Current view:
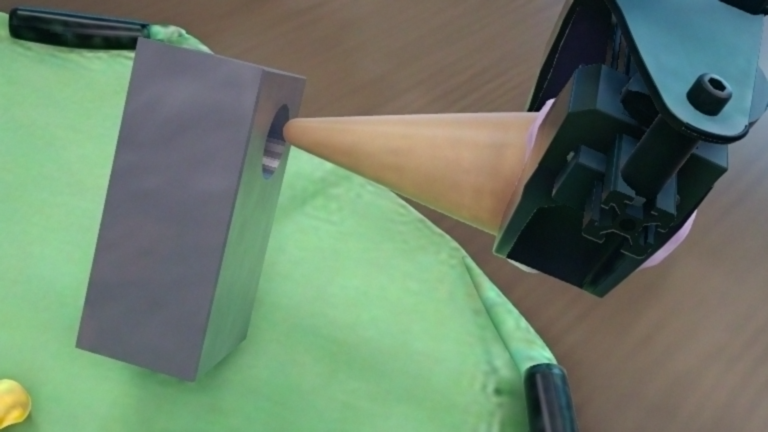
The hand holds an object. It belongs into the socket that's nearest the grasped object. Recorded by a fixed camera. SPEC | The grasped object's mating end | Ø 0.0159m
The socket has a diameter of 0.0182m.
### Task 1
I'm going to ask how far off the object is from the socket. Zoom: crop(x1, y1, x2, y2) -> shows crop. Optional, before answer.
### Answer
crop(190, 0, 550, 360)
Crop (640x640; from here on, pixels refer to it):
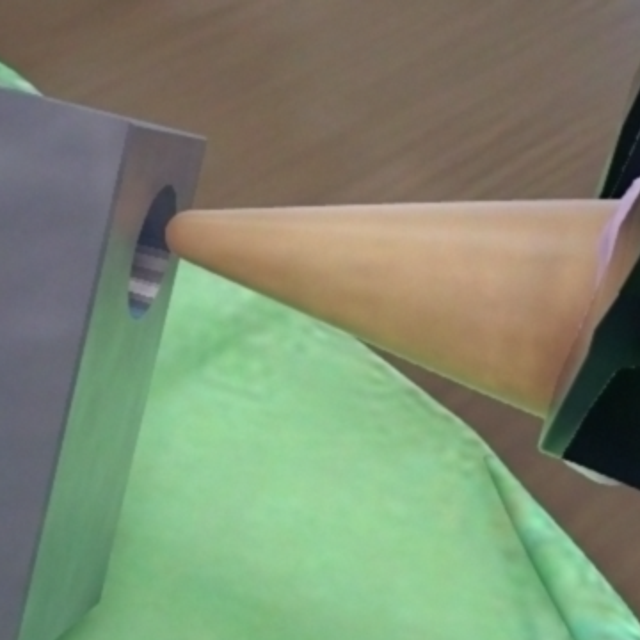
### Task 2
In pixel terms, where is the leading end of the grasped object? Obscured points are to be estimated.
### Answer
(166,230)
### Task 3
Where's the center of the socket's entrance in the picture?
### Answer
(153,252)
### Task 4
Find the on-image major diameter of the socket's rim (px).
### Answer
139 px
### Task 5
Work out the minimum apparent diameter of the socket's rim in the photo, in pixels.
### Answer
35 px
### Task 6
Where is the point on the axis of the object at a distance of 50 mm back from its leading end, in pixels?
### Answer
(546,307)
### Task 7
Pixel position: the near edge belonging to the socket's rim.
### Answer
(135,248)
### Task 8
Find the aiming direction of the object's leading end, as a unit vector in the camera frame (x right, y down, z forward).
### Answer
[-0.97, -0.21, 0.13]
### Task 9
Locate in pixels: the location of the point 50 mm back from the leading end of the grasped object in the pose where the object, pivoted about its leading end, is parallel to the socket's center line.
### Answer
(541,328)
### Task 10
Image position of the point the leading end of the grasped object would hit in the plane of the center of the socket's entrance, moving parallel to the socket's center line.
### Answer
(156,228)
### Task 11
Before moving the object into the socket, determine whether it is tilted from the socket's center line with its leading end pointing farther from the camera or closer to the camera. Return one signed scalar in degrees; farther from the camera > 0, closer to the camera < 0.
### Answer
1
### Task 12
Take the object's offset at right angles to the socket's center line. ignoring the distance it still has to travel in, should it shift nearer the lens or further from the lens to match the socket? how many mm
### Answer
further from the lens, 1.5 mm
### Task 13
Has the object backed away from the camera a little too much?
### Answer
No
